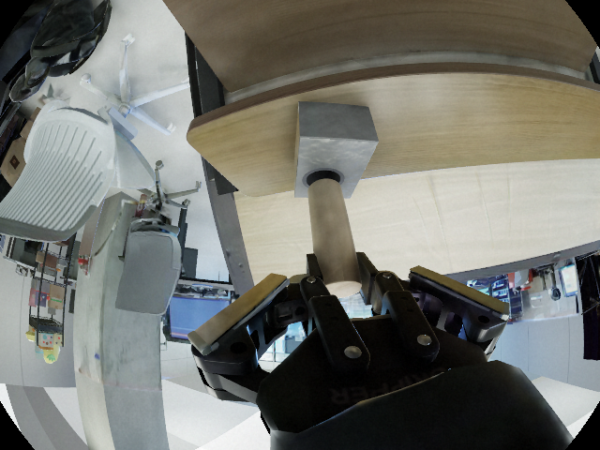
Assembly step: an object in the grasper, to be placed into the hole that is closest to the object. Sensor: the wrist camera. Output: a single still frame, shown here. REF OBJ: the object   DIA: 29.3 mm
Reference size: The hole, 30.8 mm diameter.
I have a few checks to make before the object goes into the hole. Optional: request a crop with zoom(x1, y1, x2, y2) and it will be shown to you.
zoom(220, 140, 450, 370)
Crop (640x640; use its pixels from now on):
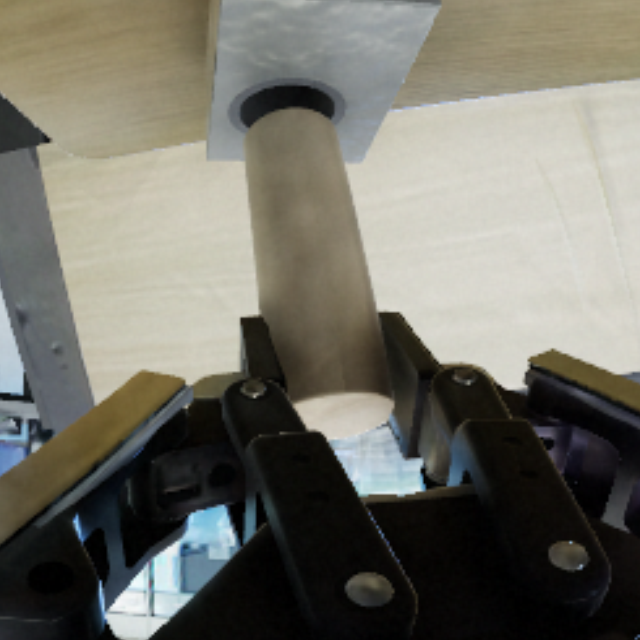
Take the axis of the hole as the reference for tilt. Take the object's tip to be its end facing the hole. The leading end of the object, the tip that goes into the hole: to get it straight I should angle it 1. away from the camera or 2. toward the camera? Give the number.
2
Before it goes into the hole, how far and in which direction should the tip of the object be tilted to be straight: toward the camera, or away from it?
15.6° toward the camera
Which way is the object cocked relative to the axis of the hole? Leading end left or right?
Left
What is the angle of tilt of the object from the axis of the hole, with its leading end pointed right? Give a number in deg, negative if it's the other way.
-3.7
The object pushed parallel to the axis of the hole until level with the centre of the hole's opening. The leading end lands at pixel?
(287, 107)
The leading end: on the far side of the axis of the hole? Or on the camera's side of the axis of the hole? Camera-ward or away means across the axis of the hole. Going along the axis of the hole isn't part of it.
Camera's side
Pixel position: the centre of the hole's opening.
(287, 112)
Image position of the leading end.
(290, 142)
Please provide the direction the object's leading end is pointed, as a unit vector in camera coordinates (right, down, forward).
[-0.05, -0.79, 0.61]
